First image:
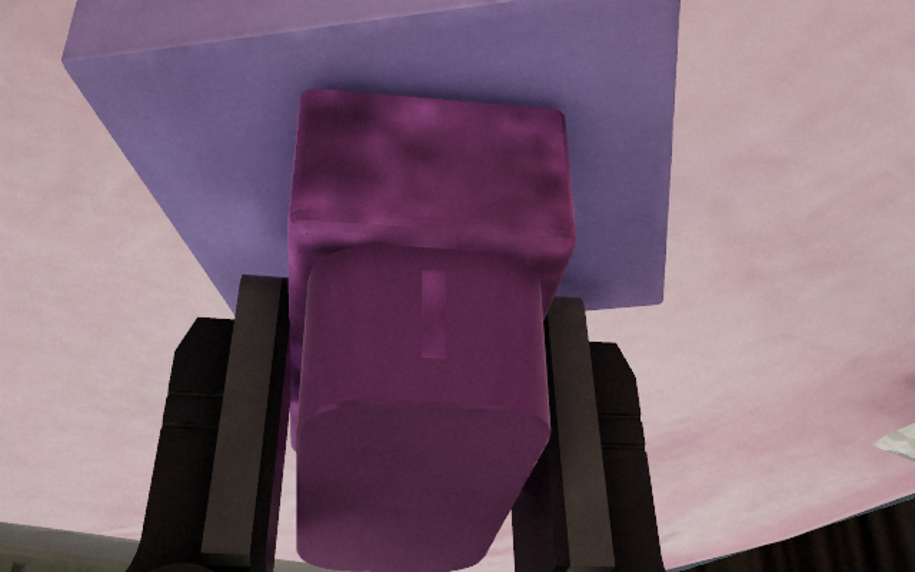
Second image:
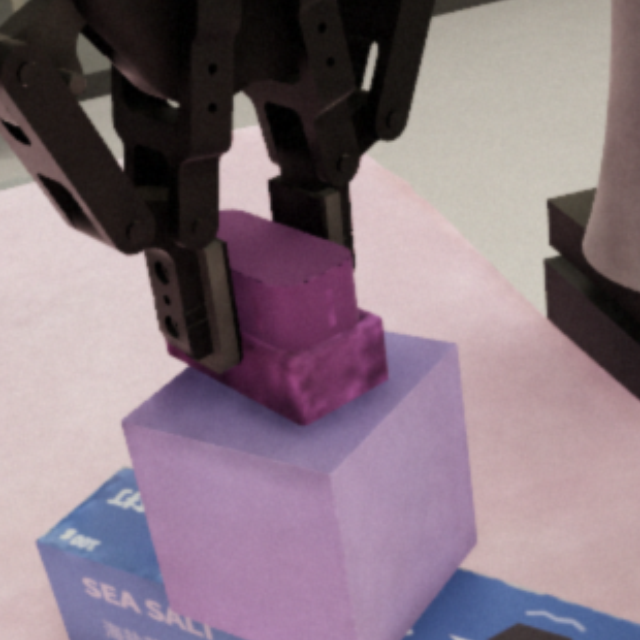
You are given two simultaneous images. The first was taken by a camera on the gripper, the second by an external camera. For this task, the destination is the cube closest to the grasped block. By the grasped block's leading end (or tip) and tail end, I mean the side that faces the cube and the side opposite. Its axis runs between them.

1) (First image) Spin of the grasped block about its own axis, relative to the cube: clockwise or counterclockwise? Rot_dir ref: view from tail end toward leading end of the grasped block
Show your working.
Across its leading end, its midline runs from (298, 243) to (517, 257)
Matched to the cube, that would run from (303, 261) to (518, 239)
So it's rolled about 17° clockwise
Answer: Clockwise
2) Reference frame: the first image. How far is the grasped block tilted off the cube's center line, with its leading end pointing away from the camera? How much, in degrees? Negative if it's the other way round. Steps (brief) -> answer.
If it were straight, the grasped block would be seen about 58° from end-on
It's seen about 56° from end-on
Its tail end leans 58 - 56 = 2° towards the camera, so its leading end points away from the camera
Answer: 2
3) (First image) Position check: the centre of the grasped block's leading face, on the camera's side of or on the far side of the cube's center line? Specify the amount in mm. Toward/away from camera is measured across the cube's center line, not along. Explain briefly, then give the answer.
The first image: leading end at (409, 250), cube at (411, 207)
The second image: leading end at (273, 365), cube at (290, 380)
Let g be the gap along the axis, d the offset away from the first image's camera, and s the offset to the right in the first image
s ≈ -0.2 mm
In the first image it looks 6.0 mm out along the axis: 0.82 g + 0.57 d = 6.0
In the second image it looks -4.0 mm across the axis (right is positive): -0.64 d - 0.77 s = -4.0
Solving: g = 2.8 mm, d = 6.5 mm
Answer: Far side, 6.5 mm
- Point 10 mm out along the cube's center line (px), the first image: (410, 269)
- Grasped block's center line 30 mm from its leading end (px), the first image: (406, 449)
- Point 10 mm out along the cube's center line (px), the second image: (284, 348)
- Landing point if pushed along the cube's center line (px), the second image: (274, 373)
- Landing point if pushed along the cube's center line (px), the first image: (410, 233)
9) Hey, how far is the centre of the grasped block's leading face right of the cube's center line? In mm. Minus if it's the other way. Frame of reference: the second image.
-4.0
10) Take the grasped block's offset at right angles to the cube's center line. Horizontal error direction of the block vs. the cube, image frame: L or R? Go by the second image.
L
